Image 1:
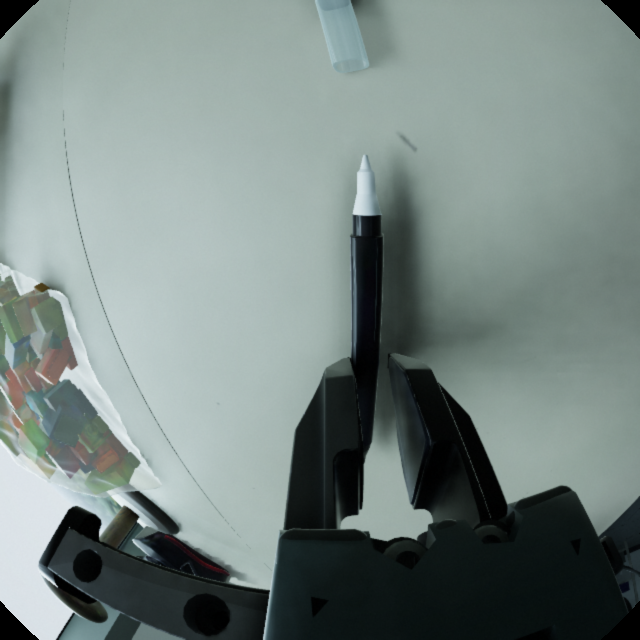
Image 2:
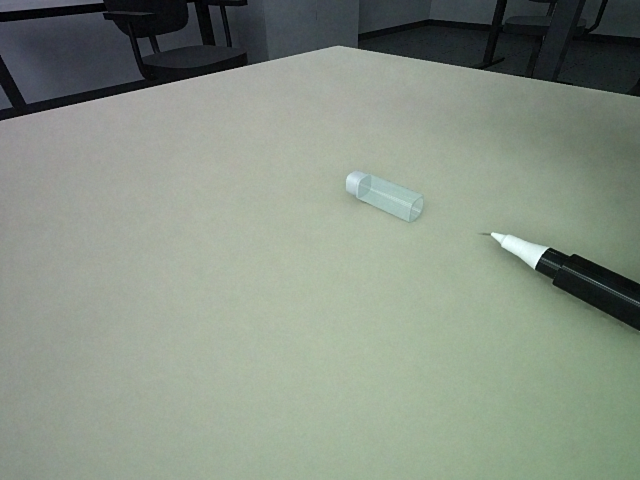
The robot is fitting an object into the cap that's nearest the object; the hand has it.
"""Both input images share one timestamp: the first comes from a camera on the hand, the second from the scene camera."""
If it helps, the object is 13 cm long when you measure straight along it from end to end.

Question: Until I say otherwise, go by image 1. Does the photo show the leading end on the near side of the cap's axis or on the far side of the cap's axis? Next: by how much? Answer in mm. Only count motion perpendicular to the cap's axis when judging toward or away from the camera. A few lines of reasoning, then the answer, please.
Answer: Image 1: leading end at (365, 153), cap at (351, 65)
Image 2: leading end at (491, 233), cap at (416, 208)
Let g be the gap along the axis, d the offset away from image 1's camera, and s the offset to the right in image 1
s ≈ -1.6 mm
In image 1 it looks 25.4 mm out along the axis: 0.92 g + 0.4 d = 25.4
In image 2 it looks -2.2 mm across the axis (down is positive): 0.86 d - 0.52 s = -2.2
Solving: g = 29.1 mm, d = -3.5 mm
=> Near side, 3.5 mm

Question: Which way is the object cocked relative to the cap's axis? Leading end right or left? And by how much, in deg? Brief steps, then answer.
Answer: Leading end at (365, 153)
50 mm back along its center line: (366, 317)
If it were straight, that would be at (388, 316)
The difference has a component of 22.0 px left
At about 3.11 px/mm, that's 22.0 / 3.11 = 7.1 mm
Its rear end leans asin(7.1 / 50) = 8° that way, so its leading end points right
=> Right, 8°

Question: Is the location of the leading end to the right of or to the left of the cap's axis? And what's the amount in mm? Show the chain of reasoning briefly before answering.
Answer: Leading end at (365, 153), cap at (351, 65)
Gap along the axis ≈ 29.2 mm
Pushed straight in, it lands at (344, 62)
Its miss has a component of 5.4 px left
Scale that way ≈ 3.49 px/mm
Offset = 5.4 / 3.49 = 1.5 mm
=> Left, 1.5 mm
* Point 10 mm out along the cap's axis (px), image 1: (358, 94)
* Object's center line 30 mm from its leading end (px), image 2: (586, 280)
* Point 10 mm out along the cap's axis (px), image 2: (439, 218)
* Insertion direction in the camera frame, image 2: [-0.72, -0.42, 0.55]
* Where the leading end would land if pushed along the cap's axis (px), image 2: (416, 202)

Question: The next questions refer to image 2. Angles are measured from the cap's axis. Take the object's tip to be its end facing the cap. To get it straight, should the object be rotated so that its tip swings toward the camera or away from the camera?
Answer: Toward the camera

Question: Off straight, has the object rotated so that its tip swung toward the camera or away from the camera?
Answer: Away from the camera
